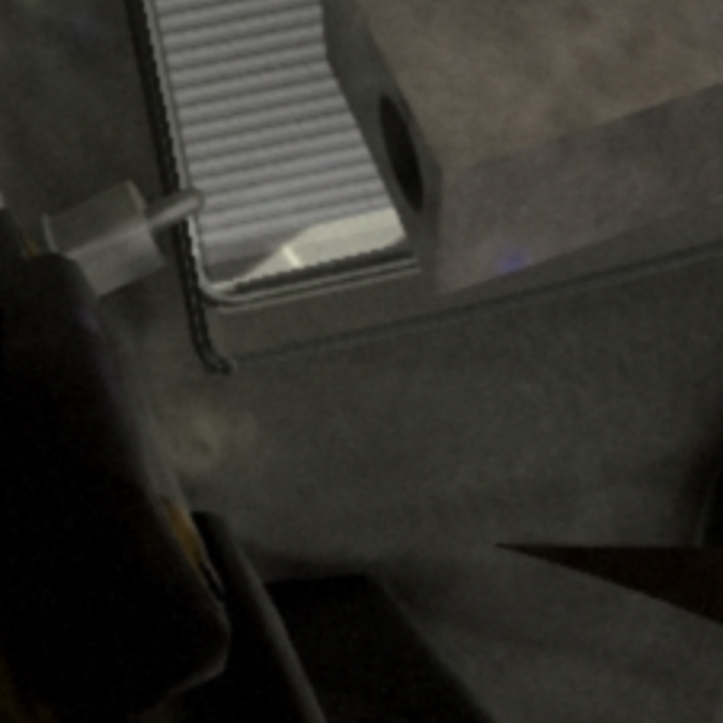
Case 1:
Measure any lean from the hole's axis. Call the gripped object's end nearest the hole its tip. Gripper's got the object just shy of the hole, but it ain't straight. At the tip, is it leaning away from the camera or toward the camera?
Toward

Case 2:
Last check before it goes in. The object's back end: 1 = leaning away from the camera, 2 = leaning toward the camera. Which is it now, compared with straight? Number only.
1

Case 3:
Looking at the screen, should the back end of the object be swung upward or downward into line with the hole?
upward

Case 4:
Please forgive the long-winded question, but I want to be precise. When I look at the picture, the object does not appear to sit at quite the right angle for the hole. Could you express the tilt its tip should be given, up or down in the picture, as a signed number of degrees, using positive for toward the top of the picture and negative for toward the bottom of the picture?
-9°

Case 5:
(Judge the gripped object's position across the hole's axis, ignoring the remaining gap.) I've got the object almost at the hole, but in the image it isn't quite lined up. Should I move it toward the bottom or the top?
bottom

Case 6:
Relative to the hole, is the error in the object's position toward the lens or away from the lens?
Toward the lens

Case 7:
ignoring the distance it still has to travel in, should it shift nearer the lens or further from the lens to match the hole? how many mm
further from the lens, 3.0 mm
